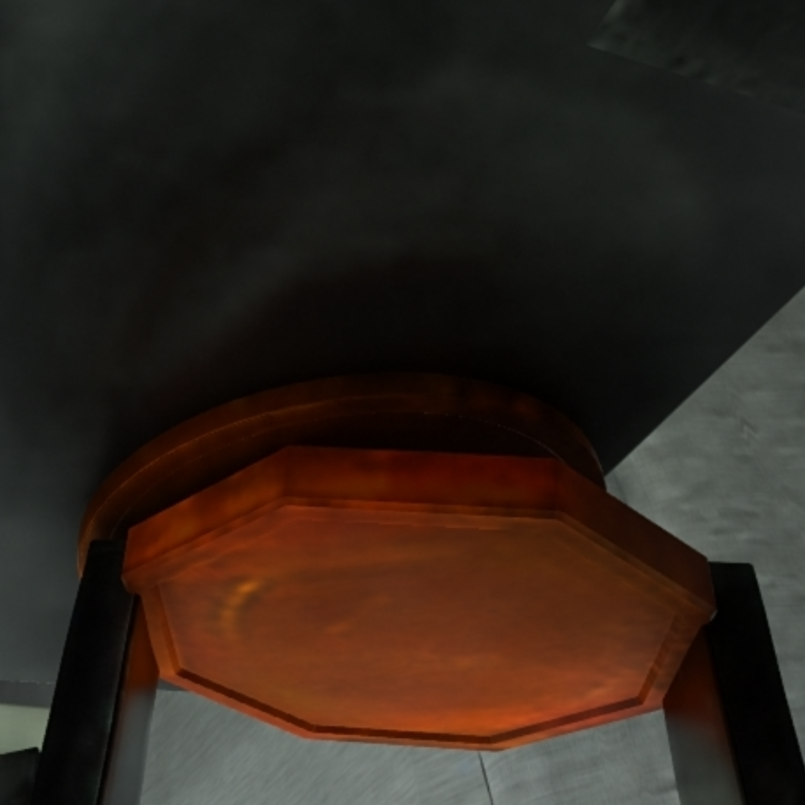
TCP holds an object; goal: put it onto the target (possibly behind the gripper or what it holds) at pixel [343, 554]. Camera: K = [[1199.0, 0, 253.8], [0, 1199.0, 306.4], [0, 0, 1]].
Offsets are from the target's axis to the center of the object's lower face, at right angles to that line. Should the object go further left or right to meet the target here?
left
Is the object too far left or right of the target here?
right
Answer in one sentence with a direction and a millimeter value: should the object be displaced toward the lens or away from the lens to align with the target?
It should be displaced 4.4 mm away from the lens.
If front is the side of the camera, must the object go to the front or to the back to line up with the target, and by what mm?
To the back, 4.4 mm.
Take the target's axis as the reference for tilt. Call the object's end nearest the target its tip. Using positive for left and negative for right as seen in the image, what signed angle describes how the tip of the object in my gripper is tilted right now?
-10°
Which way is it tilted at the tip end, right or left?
right
